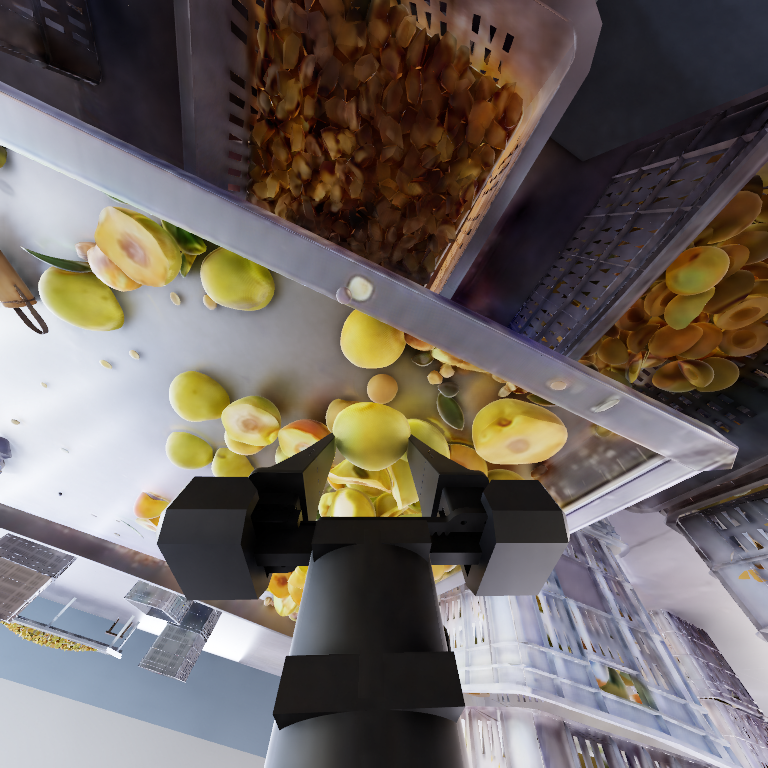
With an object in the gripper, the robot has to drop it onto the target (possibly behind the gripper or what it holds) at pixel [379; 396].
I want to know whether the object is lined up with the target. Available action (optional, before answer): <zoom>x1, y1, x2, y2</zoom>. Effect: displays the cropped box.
<zoom>310, 380, 430, 500</zoom>
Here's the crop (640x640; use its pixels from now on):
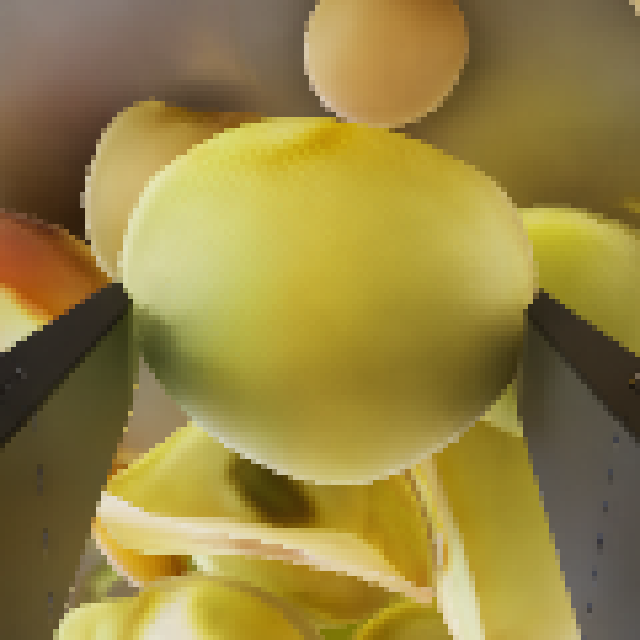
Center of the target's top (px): (372, 86)
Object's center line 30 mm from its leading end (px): (325, 412)
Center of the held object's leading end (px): (326, 277)
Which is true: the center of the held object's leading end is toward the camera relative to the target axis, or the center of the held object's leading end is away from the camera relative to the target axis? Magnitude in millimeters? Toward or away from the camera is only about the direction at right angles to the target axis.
Away, 7 mm
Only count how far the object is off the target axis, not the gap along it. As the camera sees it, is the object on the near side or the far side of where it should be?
the far side
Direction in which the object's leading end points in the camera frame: [-0.04, -0.44, 0.90]
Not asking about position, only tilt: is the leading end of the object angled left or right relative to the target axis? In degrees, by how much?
Left, 10°
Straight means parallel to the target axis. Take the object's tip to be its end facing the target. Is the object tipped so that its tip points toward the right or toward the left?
Its tip points toward the left.
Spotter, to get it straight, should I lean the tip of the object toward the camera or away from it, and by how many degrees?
Toward the camera, 10°
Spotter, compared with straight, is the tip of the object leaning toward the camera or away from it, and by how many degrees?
Away from the camera, 10°
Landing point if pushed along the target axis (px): (375, 117)
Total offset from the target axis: 7 mm
